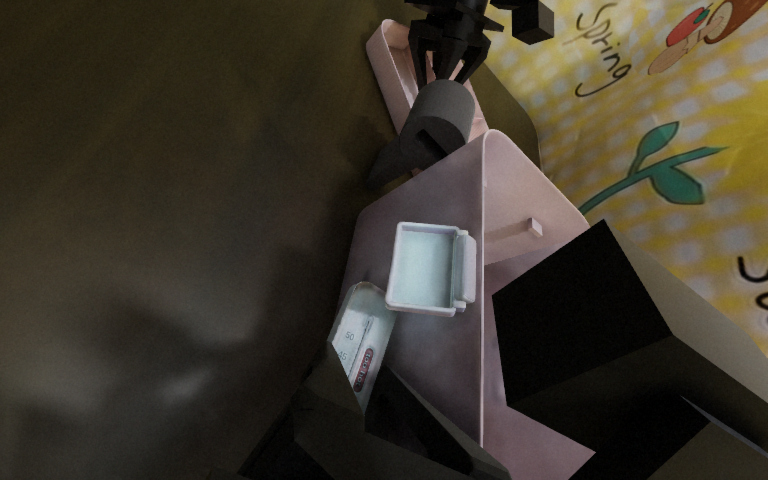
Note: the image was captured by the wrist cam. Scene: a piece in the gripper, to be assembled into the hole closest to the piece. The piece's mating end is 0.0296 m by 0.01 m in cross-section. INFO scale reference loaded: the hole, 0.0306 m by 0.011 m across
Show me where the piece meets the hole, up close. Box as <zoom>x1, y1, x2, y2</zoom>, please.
<zoom>190, 40, 570, 420</zoom>
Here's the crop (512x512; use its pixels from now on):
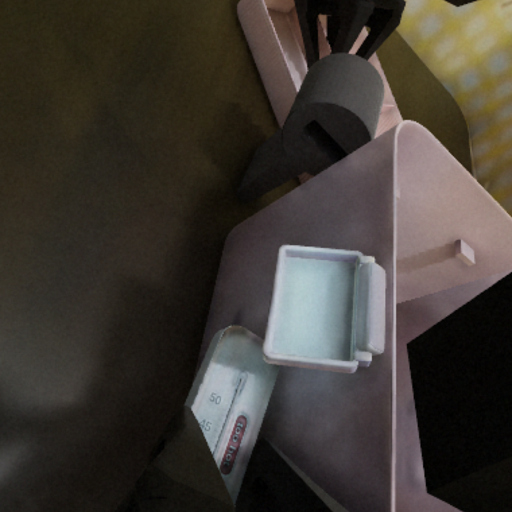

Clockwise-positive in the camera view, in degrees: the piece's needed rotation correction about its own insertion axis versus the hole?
5°

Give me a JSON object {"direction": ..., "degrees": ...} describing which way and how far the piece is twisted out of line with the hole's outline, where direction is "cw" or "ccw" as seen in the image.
{"direction": "ccw", "degrees": 5}

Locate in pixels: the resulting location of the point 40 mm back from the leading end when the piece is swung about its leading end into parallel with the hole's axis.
x=219, y=430

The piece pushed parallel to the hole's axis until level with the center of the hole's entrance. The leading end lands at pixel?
x=318, y=148

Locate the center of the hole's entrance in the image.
x=325, y=143

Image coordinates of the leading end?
x=251, y=337

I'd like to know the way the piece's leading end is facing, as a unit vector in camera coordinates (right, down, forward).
[0.31, -0.78, 0.54]

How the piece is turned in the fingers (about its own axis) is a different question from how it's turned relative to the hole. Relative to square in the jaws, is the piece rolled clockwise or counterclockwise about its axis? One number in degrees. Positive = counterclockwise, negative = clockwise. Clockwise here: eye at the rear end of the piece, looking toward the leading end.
-6

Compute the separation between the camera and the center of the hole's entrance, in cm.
27.9 cm

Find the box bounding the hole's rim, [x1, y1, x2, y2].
[300, 118, 350, 166]

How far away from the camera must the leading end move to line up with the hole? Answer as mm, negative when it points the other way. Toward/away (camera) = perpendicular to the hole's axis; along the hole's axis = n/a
-4.9

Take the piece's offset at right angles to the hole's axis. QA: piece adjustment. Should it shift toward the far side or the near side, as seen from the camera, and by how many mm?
Near side, 4.9 mm

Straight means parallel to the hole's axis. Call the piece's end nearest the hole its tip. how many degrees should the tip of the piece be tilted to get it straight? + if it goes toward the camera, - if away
-4°

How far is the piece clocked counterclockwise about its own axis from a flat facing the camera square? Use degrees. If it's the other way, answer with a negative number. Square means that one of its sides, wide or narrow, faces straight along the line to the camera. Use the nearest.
-26
